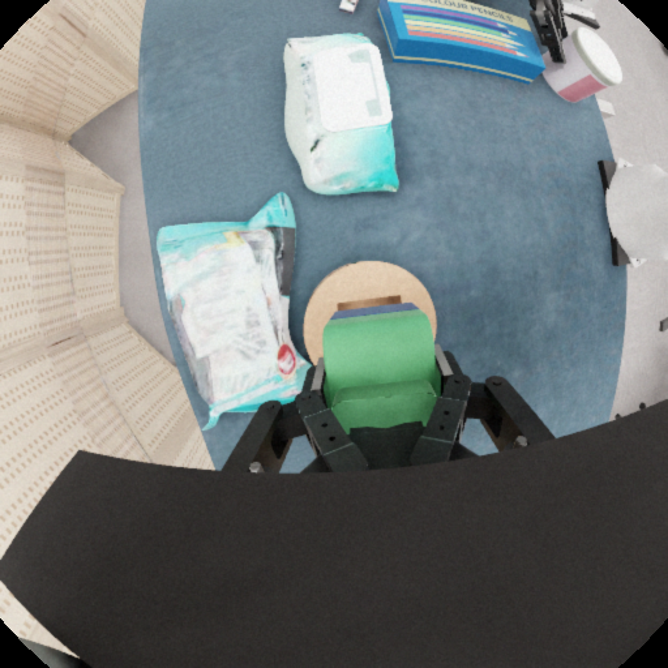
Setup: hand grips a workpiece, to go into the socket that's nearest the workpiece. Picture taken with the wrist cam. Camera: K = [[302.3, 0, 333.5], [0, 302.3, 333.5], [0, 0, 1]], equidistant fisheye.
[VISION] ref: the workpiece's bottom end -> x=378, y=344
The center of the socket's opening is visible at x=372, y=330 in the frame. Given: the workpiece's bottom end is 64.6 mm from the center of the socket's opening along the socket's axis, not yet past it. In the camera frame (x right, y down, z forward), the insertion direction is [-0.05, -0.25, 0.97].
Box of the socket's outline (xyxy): [336, 294, 405, 365]
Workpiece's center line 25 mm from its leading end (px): x=379, y=353
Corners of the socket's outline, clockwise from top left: x=336, y=303, x=400, y=294, x=405, y=355, x=344, y=365
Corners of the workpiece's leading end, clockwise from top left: x=334, y=311, x=412, y=301, x=418, y=375, x=345, y=383
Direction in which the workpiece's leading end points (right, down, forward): [0.11, -0.22, 0.97]
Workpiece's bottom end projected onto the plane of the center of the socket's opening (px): x=365, y=326
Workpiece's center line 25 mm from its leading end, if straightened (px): x=384, y=354

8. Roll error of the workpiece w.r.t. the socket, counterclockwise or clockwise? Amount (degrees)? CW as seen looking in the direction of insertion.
1° counterclockwise

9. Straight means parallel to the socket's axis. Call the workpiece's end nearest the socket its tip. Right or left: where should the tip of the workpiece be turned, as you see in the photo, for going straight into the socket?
left

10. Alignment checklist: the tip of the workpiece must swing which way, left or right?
left

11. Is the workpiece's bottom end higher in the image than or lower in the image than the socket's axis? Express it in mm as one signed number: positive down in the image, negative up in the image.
-4

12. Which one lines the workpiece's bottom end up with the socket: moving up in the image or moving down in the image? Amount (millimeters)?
4 mm down
